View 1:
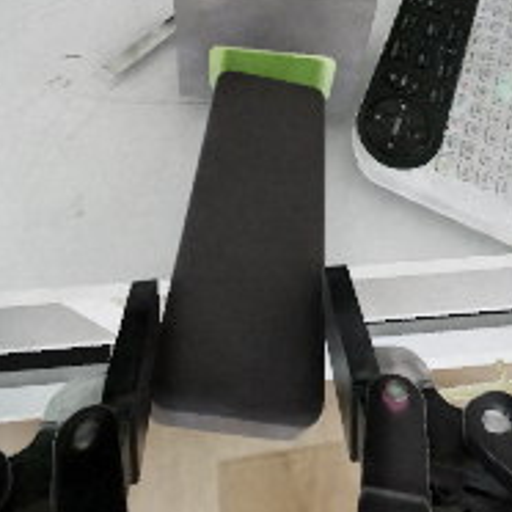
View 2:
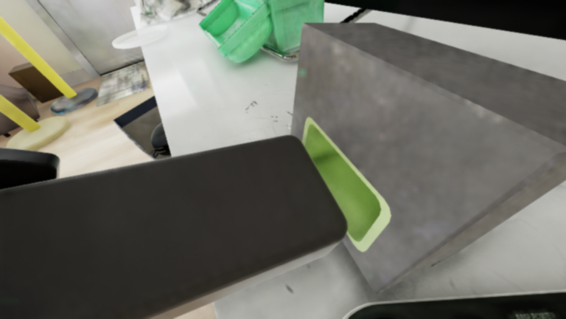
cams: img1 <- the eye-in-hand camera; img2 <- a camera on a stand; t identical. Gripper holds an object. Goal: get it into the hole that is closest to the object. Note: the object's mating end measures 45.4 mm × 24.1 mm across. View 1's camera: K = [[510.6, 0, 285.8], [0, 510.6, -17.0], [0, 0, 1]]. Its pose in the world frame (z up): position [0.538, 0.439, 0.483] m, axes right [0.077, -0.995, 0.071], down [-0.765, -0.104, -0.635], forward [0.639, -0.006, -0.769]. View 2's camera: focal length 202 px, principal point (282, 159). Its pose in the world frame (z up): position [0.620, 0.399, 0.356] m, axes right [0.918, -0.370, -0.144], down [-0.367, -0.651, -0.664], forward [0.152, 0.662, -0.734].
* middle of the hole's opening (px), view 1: (271, 74)
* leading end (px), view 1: (268, 92)
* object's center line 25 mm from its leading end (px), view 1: (262, 143)
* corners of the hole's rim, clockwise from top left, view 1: (217, 48), (328, 60), (321, 99), (217, 88)
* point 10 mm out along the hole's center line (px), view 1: (269, 92)
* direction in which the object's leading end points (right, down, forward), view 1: [0.06, -0.61, 0.79]
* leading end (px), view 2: (316, 188)
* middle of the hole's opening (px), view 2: (331, 177)
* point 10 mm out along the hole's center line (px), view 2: (308, 184)
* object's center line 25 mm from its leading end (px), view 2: (255, 206)
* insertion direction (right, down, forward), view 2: [0.93, -0.21, 0.31]
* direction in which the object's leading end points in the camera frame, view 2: [0.93, -0.21, 0.30]
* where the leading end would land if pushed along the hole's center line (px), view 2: (328, 184)
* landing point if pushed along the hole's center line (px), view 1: (269, 81)
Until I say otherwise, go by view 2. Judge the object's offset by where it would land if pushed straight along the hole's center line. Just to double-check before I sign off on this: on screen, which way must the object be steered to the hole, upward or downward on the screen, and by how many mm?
Upward, 2.3 mm
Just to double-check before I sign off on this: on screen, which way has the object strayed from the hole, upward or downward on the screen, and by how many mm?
Downward, 2.3 mm
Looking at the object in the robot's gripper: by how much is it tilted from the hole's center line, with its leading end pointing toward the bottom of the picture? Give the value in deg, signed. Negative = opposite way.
-0.1
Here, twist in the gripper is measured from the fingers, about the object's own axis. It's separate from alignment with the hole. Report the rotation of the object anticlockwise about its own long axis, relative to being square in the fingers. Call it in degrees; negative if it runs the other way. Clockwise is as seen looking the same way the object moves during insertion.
-10.7
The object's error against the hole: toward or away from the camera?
Away
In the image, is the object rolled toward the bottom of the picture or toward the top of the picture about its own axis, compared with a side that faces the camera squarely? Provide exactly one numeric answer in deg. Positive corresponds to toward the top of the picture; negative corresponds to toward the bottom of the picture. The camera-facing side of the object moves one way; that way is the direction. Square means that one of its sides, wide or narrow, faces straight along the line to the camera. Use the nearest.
24.9
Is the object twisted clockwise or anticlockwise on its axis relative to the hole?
clockwise
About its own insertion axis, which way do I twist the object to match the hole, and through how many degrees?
Counterclockwise, through 8.3 degrees.
